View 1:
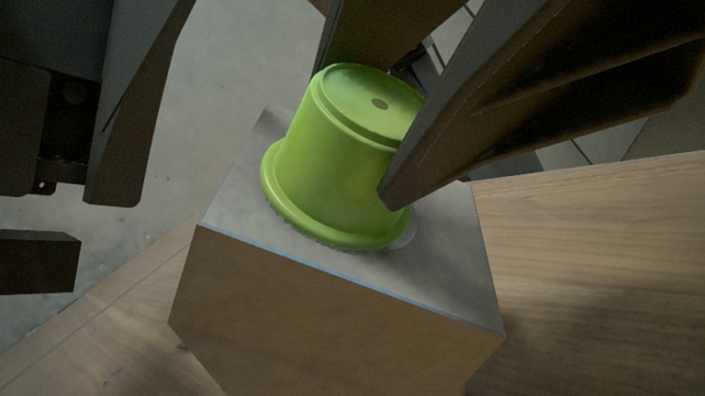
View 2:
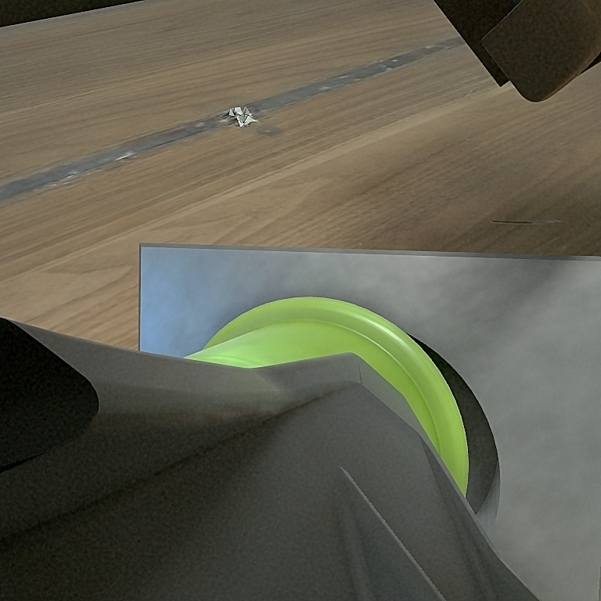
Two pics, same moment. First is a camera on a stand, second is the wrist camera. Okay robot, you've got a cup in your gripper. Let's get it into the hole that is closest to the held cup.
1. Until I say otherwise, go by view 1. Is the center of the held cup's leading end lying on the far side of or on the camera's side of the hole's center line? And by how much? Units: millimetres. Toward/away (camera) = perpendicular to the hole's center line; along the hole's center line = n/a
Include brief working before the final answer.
View 1: leading end at [336, 189], hole at [346, 193]
View 2: leading end at [313, 448], hole at [337, 470]
Let g be the gap along the axis, d the offset away from view 1's camera, and s the offset to the right in view 1
s ≈ -3.4 mm
In view 1 it looks -0.4 mm out along the axis: 0.84 g + 0.53 d + 0.01 s = -0.4
In view 2 it looks -5.3 mm across the axis (right is positive): 0.92 d + 0.39 s = -5.3
Solving: g = 2.3 mm, d = -4.3 mm
So: Camera's side, 4.3 mm
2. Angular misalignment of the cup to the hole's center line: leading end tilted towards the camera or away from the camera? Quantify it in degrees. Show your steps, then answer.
If it were straight, the cup would be seen about 58° from end-on
It's seen about 52° from end-on
Its rear end leans 58 - 52 = 6° towards the camera, so its leading end points away from the camera
So: Away, 6 deg
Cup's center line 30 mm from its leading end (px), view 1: [374, 115]
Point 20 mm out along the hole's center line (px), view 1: [371, 144]
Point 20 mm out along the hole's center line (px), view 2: [305, 516]
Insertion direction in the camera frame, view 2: [0.28, -0.07, 0.96]
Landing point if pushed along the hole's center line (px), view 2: [317, 444]
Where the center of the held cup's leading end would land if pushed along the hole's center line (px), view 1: [334, 195]
